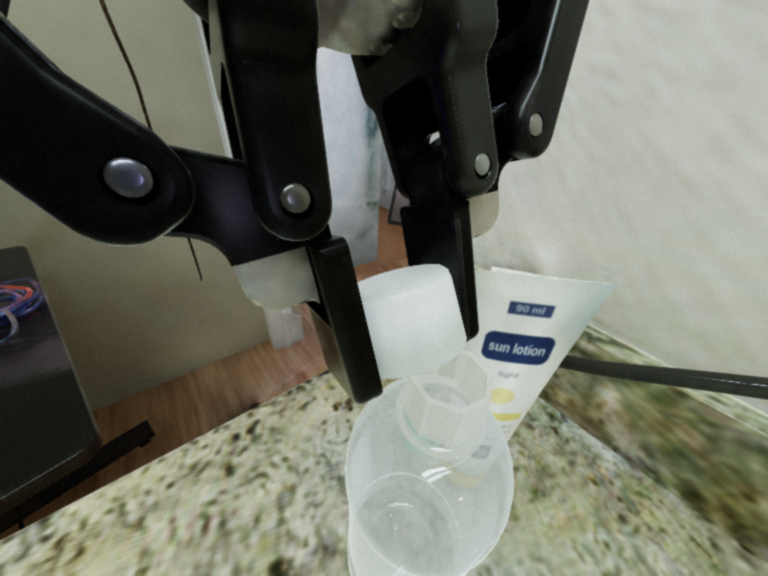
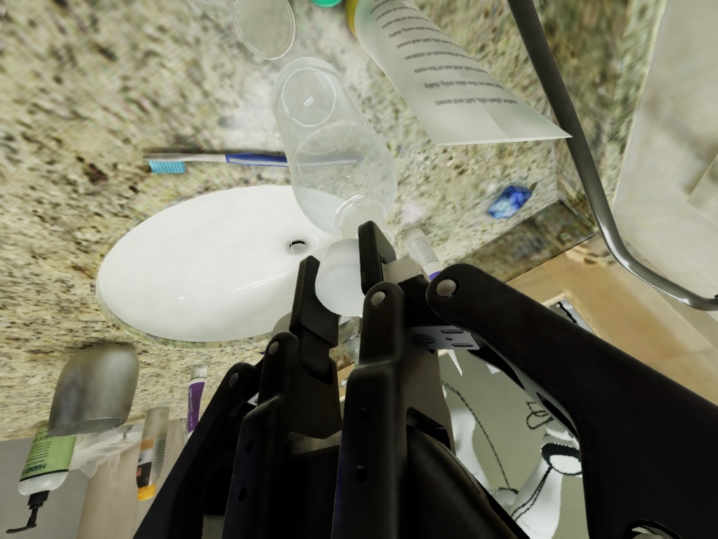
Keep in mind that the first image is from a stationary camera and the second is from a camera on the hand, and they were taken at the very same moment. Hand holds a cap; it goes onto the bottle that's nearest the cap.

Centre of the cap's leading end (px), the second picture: [352, 266]
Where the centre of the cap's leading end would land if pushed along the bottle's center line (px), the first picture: [407, 370]
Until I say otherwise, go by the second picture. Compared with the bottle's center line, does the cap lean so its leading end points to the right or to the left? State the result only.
Right
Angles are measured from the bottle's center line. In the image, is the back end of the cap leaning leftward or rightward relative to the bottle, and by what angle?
Leftward, 13°
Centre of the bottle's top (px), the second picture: [372, 246]
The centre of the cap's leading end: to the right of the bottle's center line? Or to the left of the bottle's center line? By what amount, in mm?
11.8 mm left
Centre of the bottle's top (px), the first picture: [451, 374]
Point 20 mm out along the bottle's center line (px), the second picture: [386, 280]
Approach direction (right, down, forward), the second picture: [-0.28, -0.80, 0.53]
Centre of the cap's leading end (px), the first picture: [410, 347]
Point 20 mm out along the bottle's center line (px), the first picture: [466, 318]
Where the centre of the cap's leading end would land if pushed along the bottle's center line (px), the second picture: [347, 251]
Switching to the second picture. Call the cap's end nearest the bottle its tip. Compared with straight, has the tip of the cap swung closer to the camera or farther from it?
farther
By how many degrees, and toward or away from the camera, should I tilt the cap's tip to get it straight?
25 degrees, toward the camera.
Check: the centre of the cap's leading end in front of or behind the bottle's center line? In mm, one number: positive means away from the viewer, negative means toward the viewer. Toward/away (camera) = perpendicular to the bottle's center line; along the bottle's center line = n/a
-3.4
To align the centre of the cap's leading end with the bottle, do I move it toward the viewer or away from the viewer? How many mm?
3.4 mm away
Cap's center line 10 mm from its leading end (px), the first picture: [400, 312]
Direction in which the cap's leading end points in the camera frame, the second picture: [0.05, -0.59, 0.81]
